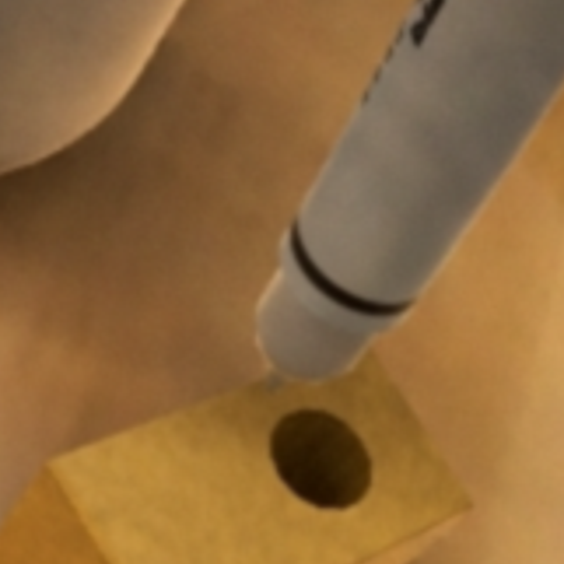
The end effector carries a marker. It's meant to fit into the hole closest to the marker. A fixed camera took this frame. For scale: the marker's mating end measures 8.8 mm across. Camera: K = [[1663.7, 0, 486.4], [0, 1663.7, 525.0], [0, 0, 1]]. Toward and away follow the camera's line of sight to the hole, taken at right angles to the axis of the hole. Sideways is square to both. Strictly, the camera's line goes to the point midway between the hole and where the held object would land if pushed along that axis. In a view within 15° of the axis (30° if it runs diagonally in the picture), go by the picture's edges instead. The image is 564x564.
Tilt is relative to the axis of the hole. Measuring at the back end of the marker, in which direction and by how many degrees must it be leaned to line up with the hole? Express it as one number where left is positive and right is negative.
-5°

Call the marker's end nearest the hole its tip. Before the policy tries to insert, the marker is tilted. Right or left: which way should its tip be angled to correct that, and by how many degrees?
Left, 5 degrees

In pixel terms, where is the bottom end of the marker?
[270, 388]

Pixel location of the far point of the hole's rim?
[350, 426]

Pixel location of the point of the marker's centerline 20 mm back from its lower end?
[374, 229]

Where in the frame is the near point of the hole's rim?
[292, 492]

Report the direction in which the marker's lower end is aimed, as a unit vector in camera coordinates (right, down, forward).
[-0.46, 0.50, 0.74]

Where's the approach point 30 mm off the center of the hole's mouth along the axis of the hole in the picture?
[519, 254]

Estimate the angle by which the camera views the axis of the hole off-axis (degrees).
41

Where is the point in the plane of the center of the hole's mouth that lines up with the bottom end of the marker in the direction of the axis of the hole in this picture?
[249, 413]
